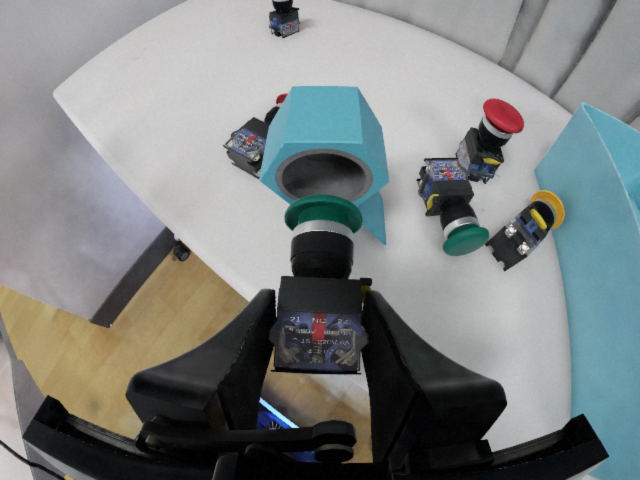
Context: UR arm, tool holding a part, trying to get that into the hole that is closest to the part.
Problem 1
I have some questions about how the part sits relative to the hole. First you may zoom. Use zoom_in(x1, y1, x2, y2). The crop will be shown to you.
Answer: zoom_in(170, 90, 500, 420)
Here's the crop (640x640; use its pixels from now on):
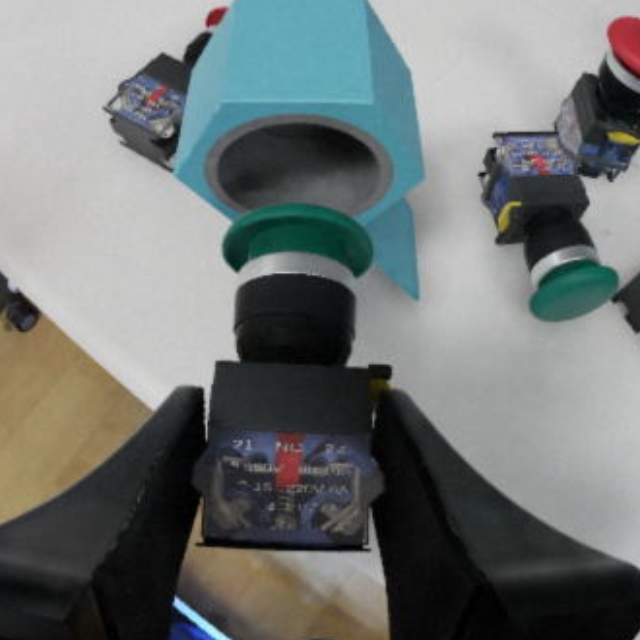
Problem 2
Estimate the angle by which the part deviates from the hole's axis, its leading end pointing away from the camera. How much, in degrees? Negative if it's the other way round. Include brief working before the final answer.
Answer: If it were straight, the part would be seen about 60° from end-on
It's seen about 59° from end-on
Its rear end leans 60 - 59 = 1° toward the camera, so its leading end points away from the camera
=> 1
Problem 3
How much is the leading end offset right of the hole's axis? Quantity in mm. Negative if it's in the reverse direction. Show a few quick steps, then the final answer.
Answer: Leading end at x=298, y=236, hole at x=298, y=177
Gap along the axis ≈ 16.3 mm
Pushed straight in, it lands at x=299, y=184
Its miss has a component of 1.3 px right
Scale that way ≈ 3.76 px/mm
Offset = 1.3 / 3.76 = 0.3 mm
=> 0.3
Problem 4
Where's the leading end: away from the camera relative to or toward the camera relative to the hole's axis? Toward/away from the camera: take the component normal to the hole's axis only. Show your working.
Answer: Leading end at x=298, y=236, hole at x=298, y=177
Gap along the axis ≈ 16.3 mm
Pushed straight in, it lands at x=299, y=184
Its miss has a component of 7.4 px away from the camera
Scale that way ≈ 2.17 px/mm
Offset = 7.4 / 2.17 = 3.4 mm
=> away
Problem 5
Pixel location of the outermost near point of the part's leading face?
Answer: x=299, y=197
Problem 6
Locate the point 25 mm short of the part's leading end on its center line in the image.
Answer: x=293, y=328
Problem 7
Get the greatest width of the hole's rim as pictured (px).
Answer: 165 px
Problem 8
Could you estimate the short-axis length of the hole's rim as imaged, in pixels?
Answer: 97 px
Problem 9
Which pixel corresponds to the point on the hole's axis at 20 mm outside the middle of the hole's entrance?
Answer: x=296, y=243
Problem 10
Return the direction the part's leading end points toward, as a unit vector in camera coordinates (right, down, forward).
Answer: [0.05, -0.90, 0.43]
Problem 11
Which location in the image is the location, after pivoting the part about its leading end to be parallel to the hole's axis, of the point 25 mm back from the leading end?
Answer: x=295, y=329
